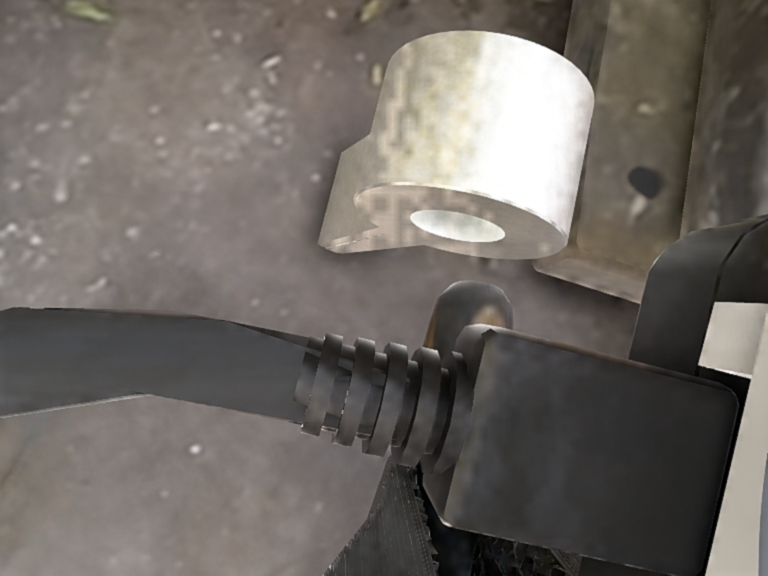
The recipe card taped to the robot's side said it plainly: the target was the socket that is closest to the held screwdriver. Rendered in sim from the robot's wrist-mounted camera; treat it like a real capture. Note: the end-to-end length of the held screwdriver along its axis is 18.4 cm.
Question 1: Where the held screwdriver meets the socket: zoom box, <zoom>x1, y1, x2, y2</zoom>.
<zoom>200, 80, 660, 540</zoom>
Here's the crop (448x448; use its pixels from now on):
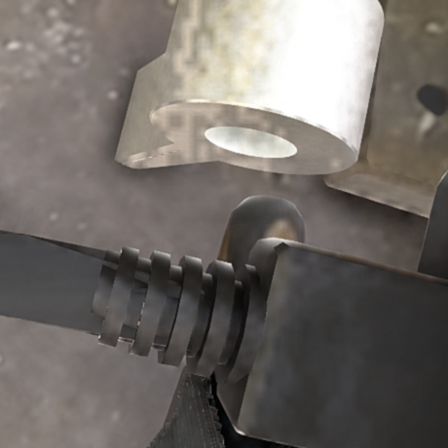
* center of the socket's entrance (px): (250,143)
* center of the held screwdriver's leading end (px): (270,203)
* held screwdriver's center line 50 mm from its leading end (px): (240,384)
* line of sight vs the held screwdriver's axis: 65°
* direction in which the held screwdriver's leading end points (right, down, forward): [0.21, -0.90, 0.39]
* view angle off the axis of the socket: 74°
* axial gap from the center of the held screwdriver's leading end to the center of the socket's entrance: 15 mm
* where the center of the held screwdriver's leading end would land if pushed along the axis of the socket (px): (281,153)
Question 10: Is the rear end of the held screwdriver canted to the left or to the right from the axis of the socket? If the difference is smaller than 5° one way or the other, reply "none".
none
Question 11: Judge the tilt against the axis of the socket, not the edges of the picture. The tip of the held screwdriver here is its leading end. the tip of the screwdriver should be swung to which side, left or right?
right
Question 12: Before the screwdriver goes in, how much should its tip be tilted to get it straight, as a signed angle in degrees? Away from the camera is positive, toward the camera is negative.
-14°
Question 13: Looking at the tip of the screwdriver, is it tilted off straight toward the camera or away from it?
Away
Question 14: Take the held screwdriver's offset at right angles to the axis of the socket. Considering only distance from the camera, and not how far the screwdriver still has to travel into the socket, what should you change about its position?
Move it closer to the camera
